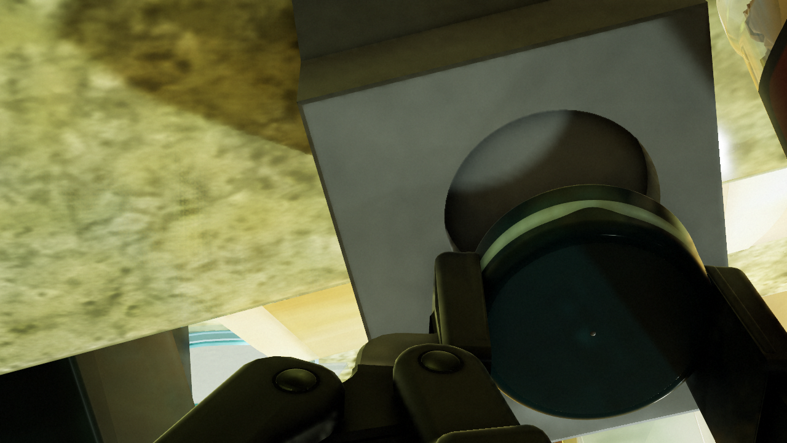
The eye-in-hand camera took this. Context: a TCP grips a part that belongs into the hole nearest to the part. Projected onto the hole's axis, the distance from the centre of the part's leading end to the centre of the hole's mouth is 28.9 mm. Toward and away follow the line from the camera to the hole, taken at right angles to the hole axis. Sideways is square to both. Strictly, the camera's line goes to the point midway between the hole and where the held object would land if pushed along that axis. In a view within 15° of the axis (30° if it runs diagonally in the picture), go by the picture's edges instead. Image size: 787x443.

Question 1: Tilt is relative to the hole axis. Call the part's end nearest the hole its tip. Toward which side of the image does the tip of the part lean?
Right
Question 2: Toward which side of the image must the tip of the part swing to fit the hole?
Left
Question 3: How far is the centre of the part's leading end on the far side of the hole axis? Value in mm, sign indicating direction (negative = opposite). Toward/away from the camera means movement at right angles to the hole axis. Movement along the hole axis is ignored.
-0.7
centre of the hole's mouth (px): (552, 212)
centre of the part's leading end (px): (581, 283)
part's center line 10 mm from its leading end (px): (589, 317)
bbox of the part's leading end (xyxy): [467, 182, 698, 371]
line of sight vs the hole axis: 29°
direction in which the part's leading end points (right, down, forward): [0.05, -0.51, 0.86]
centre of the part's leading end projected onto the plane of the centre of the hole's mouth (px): (549, 210)
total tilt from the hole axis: 7°
